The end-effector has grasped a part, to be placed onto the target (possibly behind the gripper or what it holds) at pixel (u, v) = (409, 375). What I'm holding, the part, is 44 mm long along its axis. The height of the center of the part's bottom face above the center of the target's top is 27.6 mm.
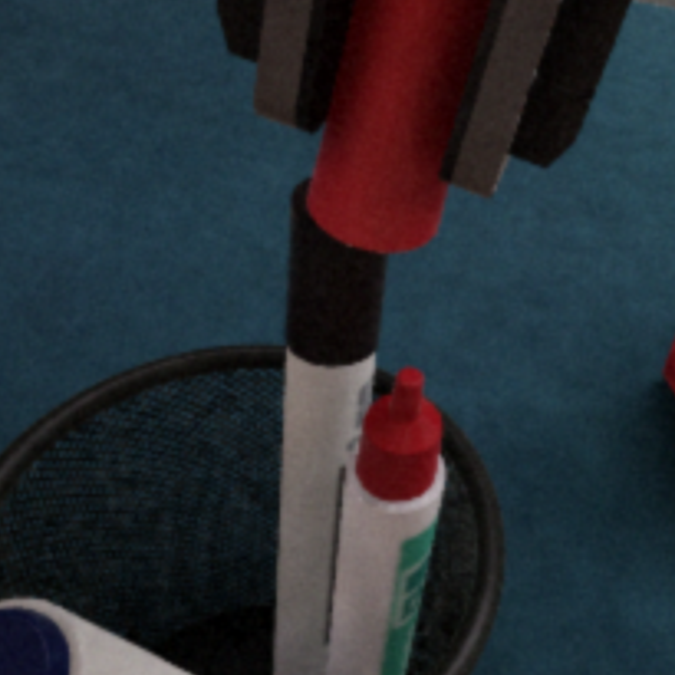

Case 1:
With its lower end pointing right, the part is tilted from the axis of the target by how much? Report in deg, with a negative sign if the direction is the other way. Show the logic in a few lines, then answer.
Lower end at [374, 211]
20 mm back along its center line: [406, 81]
If it were straight, that would be at [380, 81]
The difference has a component of 25.1 px right
At about 8.41 px/mm, that's 25.1 / 8.41 = 3.0 mm
Its upper end leans asin(3.0 / 20) = 9° that way, so its lower end points left
Final answer: -9
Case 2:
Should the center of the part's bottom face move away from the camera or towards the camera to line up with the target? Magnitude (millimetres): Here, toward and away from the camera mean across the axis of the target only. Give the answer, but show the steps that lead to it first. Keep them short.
Lower end at [374, 211], target at [409, 375]
Gap along the axis ≈ 27.6 mm
Pushed straight on, it lands at [366, 354]
Its miss has a component of 19.0 px away from the camera
Scale that way ≈ 4.89 px/mm
Offset = 19.0 / 4.89 = 3.9 mm
Final answer: 3.9 mm towards
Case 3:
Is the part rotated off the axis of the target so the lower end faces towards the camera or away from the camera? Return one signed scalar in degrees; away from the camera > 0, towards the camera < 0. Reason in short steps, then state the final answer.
If it were straight, the part would be seen about 52° from end-on
It's seen about 55° from end-on
Its upper end leans 55 - 52 = 3° away from the camera, so its lower end points towards the camera
Final answer: -3
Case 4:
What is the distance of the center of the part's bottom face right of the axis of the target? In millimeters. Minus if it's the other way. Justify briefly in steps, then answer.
Lower end at [374, 211], target at [409, 375]
Gap along the axis ≈ 27.6 mm
Pushed straight on, it lands at [366, 354]
Its miss has a component of 44.6 px left
Scale that way ≈ 6.73 px/mm
Offset = 44.6 / 6.73 = 6.6 mm
Final answer: -6.6
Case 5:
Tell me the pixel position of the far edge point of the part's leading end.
[377, 175]
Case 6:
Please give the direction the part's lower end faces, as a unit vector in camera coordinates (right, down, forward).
[-0.31, 0.77, 0.56]
